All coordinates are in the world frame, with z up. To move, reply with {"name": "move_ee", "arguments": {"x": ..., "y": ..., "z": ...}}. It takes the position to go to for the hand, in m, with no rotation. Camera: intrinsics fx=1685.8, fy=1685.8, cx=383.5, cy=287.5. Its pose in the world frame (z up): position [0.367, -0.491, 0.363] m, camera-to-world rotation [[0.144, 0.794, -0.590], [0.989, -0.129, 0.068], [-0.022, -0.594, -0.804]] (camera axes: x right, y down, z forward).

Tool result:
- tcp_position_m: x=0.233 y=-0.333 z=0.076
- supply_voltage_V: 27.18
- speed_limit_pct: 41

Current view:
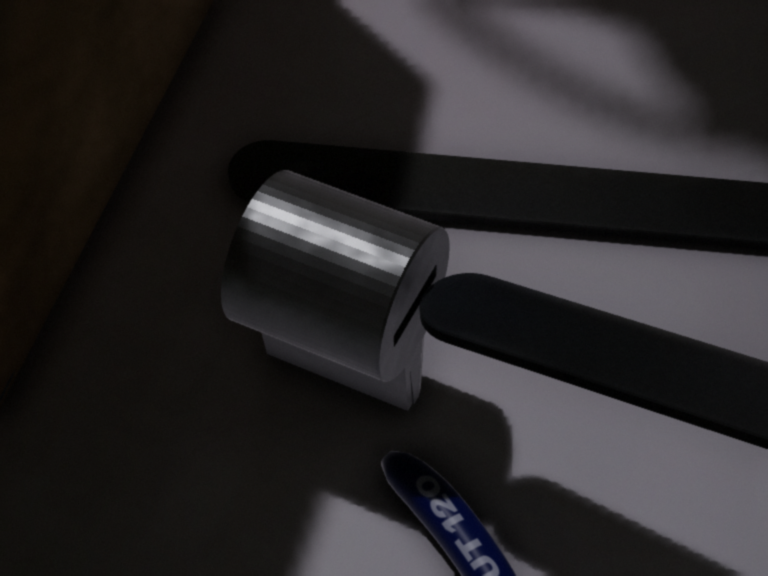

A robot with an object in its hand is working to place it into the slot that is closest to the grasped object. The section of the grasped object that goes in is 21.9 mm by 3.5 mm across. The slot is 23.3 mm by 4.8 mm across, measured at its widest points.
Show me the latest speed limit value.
41%

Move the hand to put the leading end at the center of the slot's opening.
{"name": "move_ee", "arguments": {"x": 0.229, "y": -0.335, "z": 0.068}}

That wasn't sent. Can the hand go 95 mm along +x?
{"name": "move_ee", "arguments": {"x": 0.328, "y": -0.333, "z": 0.076}}
